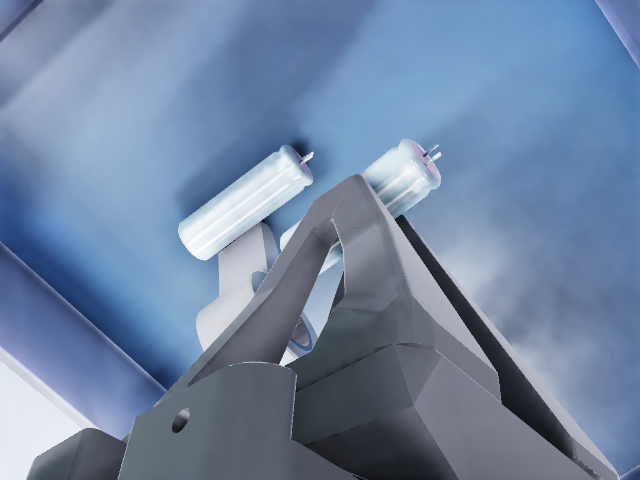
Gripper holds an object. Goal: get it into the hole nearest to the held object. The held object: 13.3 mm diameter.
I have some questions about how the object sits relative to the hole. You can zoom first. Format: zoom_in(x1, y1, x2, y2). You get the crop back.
zoom_in(200, 160, 500, 460)
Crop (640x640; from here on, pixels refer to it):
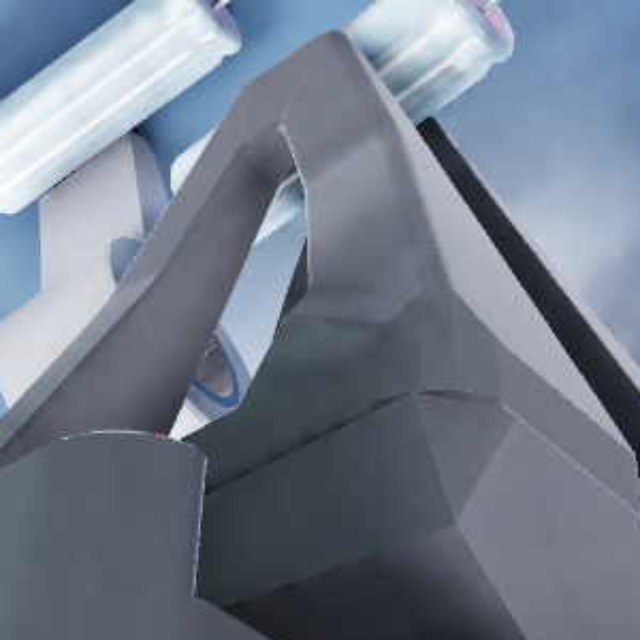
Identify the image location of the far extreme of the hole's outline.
x=204, y=323
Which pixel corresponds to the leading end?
x=206, y=208
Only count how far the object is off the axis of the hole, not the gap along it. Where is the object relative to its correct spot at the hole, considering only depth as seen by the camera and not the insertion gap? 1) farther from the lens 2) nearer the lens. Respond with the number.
1
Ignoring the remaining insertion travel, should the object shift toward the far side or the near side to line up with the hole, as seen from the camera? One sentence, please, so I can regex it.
It should shift toward the near side.
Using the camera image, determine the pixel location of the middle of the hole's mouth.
x=188, y=336
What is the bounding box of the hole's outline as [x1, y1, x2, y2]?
[142, 278, 233, 397]
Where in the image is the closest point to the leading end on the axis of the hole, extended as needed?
x=257, y=287
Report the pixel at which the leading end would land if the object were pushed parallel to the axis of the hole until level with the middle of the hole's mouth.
x=139, y=257
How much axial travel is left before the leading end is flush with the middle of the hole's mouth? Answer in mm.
10.2 mm
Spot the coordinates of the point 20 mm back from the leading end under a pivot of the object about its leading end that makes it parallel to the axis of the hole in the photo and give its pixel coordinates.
x=343, y=107
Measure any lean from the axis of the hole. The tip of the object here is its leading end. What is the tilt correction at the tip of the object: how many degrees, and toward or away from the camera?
11.2° toward the camera
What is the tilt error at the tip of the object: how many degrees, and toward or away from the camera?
11.2° away from the camera
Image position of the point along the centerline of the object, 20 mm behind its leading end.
x=335, y=110
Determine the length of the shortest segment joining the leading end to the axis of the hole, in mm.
11.2 mm
